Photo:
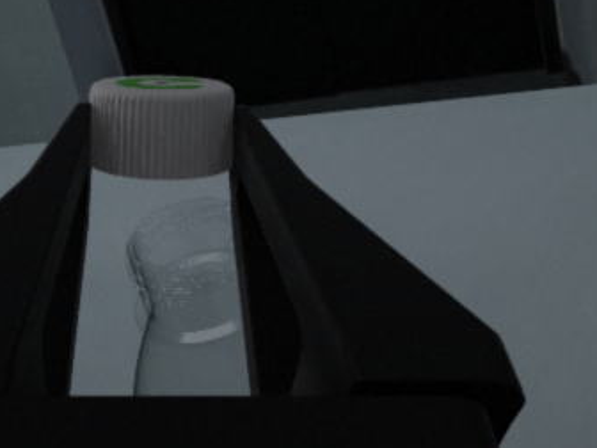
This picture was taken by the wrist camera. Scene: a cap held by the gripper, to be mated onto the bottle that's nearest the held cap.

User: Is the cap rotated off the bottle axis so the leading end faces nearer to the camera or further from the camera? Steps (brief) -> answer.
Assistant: If it were straight, the cap would be seen about 65° from end-on
It's seen about 77° from end-on
Its top leans 77 - 65 = 12° further from the camera, so its leading end points nearer to the camera
So: Nearer
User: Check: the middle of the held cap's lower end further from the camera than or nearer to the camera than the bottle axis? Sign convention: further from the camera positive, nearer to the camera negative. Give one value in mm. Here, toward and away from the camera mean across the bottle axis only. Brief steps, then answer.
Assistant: Leading end at (160,161), bottle at (185,230)
Gap along the axis ≈ 17.6 mm
Pushed straight on, it lands at (181,231)
Its miss has a component of 0.5 px further from the camera
Scale that way ≈ 2.39 px/mm
Offset = 0.5 / 2.39 = 0.2 mm
So: 0.2
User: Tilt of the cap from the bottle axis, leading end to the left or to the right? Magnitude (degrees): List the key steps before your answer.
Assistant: Leading end at (160,161)
10 mm back along its center line: (161,115)
If it were straight, that would be at (148,119)
The difference has a component of 13.8 px to the right
At about 4.66 px/mm, that's 13.8 / 4.66 = 3.0 mm
Its top leans asin(3.0 / 10) = 17° that way, so its leading end points to the left
So: Left, 17°
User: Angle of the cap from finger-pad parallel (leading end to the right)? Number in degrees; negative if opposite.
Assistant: 0
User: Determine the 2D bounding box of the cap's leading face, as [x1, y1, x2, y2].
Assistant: [87, 145, 233, 180]
